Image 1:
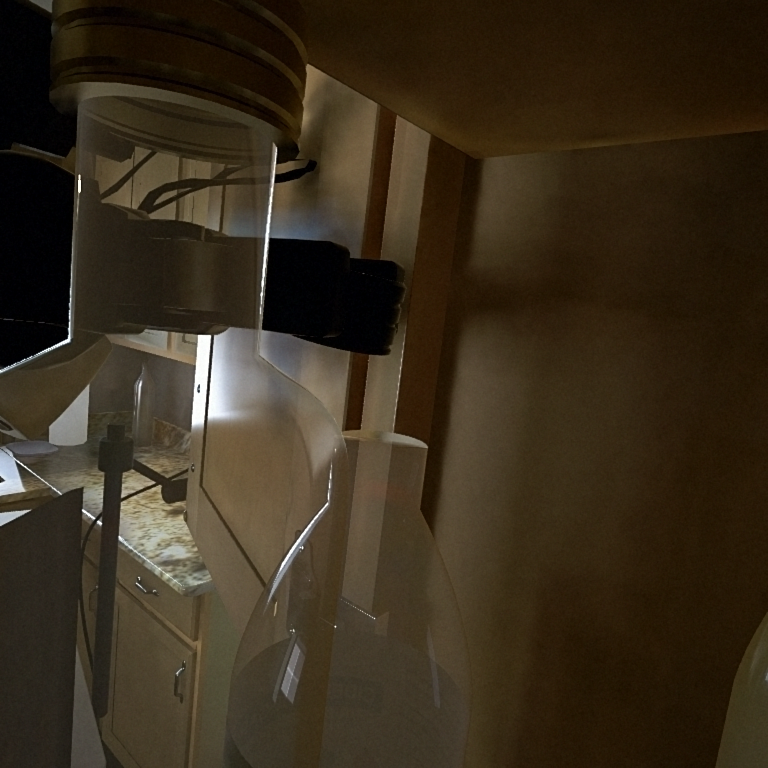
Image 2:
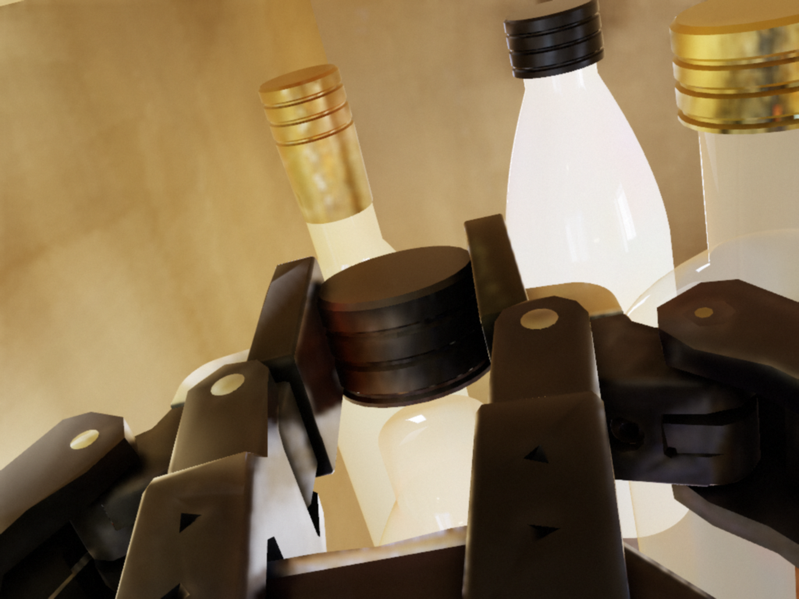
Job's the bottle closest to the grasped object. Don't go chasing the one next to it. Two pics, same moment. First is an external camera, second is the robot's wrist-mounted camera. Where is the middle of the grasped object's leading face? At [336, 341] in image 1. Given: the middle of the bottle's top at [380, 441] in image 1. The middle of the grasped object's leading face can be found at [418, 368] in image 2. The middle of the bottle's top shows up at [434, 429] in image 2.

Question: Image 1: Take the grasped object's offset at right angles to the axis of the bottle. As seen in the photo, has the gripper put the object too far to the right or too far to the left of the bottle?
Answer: It has put it too far to the left.
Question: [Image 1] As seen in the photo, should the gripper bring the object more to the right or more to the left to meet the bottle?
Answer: It should bring it more to the right.
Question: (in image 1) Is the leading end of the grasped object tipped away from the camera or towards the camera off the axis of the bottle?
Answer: away
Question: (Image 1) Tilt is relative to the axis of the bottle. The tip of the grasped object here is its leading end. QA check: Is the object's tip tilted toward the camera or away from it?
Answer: The tip is tilted 4° away from the camera.
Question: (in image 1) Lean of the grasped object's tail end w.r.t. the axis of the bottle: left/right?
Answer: right
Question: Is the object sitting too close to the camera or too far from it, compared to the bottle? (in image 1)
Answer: Too far
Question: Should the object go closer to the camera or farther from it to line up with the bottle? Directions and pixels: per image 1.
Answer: Closer
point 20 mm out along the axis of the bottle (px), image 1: [389, 366]
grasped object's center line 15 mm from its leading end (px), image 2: [398, 292]
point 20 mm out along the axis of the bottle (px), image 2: [411, 351]
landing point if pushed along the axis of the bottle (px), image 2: [448, 473]
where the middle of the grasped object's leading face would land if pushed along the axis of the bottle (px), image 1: [326, 431]
